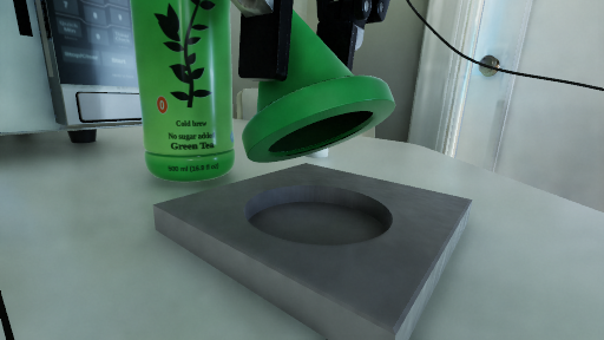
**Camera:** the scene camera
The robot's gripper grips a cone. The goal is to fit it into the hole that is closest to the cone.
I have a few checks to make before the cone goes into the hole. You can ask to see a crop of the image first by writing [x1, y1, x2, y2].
[150, 0, 480, 330]
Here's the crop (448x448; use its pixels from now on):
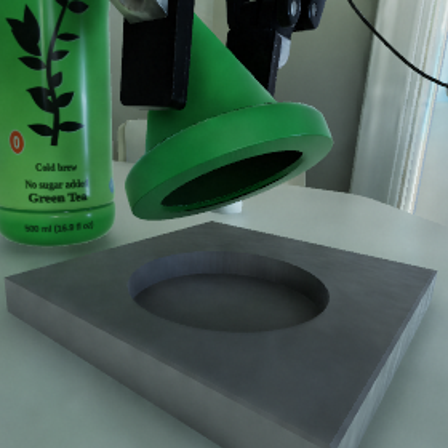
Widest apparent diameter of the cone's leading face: 214 px
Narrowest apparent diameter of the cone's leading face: 49 px
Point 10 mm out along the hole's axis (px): (228, 255)
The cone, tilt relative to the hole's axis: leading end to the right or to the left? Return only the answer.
Right
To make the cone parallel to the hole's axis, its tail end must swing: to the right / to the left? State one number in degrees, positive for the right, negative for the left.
22
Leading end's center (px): (232, 184)
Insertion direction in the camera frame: [-0.04, 0.96, 0.26]
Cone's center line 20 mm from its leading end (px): (213, 131)
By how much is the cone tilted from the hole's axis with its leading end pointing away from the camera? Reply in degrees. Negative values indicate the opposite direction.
-22
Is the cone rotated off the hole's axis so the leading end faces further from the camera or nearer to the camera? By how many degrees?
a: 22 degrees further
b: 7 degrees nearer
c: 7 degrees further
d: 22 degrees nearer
d
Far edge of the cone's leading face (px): (242, 200)
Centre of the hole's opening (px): (227, 281)
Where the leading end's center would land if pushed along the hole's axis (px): (226, 281)
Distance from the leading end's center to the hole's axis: 0.5 mm
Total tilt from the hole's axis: 31 degrees
